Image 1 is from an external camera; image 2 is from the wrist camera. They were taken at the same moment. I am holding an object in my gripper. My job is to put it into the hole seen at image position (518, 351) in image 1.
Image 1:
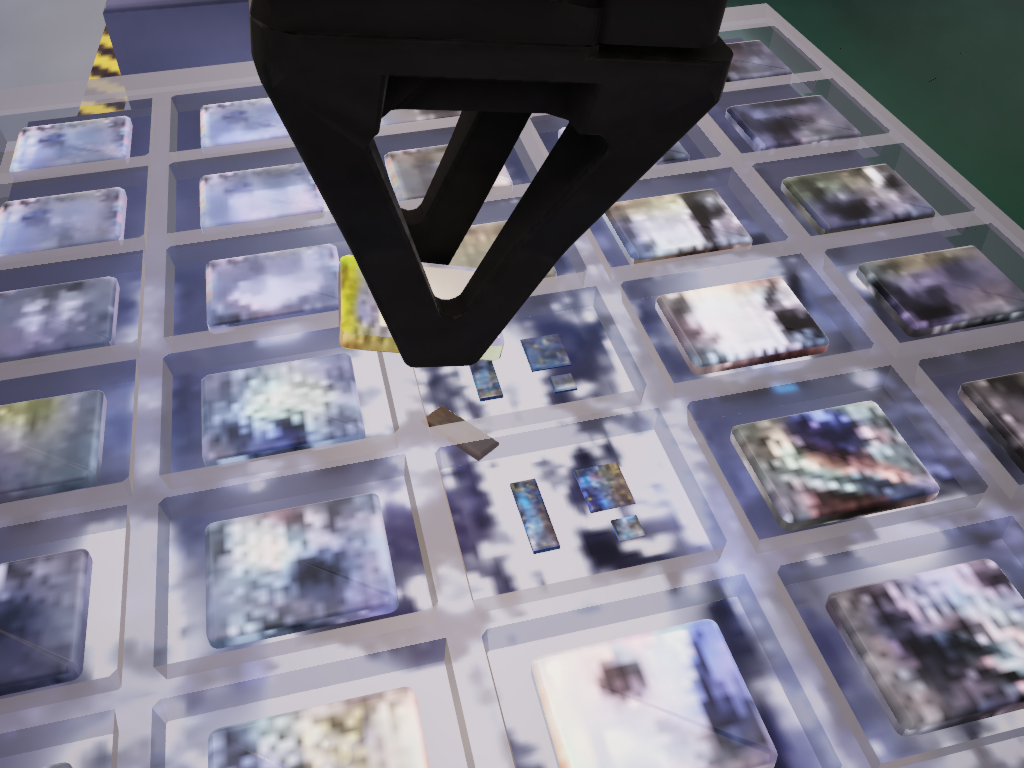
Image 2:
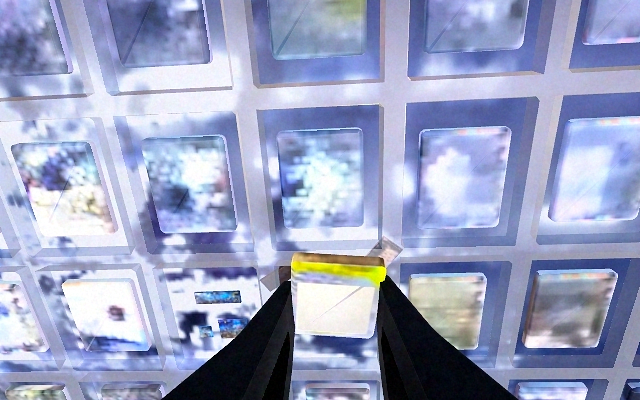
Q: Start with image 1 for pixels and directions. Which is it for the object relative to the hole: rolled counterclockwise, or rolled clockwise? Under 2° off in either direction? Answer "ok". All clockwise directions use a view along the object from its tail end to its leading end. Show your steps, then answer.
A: Across its leading end, its midline runs from (338, 309) to (492, 323)
Matched to the hole, that would run from (338, 314) to (491, 318)
So it's rolled about 6° clockwise
Answer: clockwise
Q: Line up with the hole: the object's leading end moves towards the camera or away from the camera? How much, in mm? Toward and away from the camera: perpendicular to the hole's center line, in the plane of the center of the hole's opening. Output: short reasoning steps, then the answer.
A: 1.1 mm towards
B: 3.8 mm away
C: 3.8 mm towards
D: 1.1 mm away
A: Image 1: leading end at (417, 316), hole at (518, 351)
Image 2: leading end at (335, 291), hole at (330, 320)
Let g be the gap along the axis, d the offset away from image 1's camera, and s the offset to the right in image 1
s ≈ -21.1 mm
In image 1 it looks 7.3 mm out along the axis: 0.76 g + 0.65 d + 0.04 s = 7.3
In image 2 it looks 1.4 mm across the axis (right is positive): 0.99 d - 0.12 s = 1.4
Solving: g = 11.7 mm, d = -1.1 mm
Answer: D
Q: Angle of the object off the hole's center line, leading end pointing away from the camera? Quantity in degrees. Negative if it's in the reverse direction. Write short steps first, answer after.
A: Leading end at (417, 316)
10 mm back along its center line: (424, 277)
If it were straight, that would be at (413, 277)
The difference has a component of 0.6 px away from the camera
At about 2.95 px/mm, that's 0.6 / 2.95 = 0.2 mm
Its tail end leans asin(0.2 / 10) = 1° that way, so its leading end points towards the camera
Answer: -1
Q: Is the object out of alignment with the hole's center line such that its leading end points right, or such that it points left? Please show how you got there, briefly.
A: Leading end at (417, 316)
10 mm back along its center line: (424, 277)
If it were straight, that would be at (413, 277)
The difference has a component of 11.6 px right
At about 5.0 px/mm, that's 11.6 / 5.0 = 2.3 mm
Its tail end leans asin(2.3 / 10) = 13° that way, so its leading end points left
Answer: left
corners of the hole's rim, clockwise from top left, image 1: (399, 316), (596, 285), (648, 388), (427, 427)
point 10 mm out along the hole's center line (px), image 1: (518, 314)
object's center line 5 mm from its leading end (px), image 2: (335, 304)
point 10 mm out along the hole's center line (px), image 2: (329, 340)
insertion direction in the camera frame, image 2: [0.04, -0.37, 0.93]
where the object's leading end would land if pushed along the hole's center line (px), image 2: (335, 270)
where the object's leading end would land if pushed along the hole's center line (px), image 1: (421, 359)
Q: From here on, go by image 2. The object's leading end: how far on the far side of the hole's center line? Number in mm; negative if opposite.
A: -21.1
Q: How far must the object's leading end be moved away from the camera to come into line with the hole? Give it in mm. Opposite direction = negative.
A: 21.1
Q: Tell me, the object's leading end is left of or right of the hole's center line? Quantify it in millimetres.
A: right, 1.6 mm
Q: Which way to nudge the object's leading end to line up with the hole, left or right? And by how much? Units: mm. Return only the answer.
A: left, 1.6 mm
